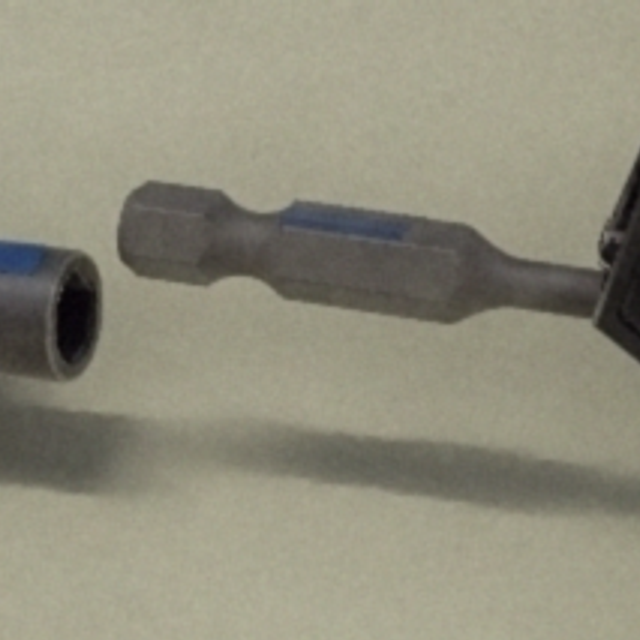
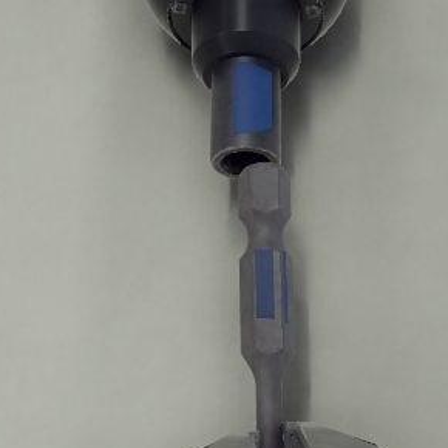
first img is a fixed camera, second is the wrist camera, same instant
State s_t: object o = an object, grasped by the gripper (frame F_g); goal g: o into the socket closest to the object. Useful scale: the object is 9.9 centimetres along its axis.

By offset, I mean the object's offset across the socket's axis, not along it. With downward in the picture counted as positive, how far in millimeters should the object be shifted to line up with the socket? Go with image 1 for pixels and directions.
+7 mm
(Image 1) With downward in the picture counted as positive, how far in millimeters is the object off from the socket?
-7 mm
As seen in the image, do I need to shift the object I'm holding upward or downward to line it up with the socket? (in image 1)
downward
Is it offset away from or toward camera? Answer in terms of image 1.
Toward
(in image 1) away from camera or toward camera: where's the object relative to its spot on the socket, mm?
toward camera, 2 mm
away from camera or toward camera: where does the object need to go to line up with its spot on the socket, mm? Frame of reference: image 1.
away from camera, 2 mm
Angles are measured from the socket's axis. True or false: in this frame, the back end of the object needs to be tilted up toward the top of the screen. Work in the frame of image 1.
True
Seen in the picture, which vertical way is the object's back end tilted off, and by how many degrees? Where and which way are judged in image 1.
Down, 3°
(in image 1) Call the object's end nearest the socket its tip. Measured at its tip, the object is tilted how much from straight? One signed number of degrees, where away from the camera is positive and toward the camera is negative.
-4°
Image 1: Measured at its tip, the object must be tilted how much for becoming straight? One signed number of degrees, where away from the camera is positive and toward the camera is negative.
+4°
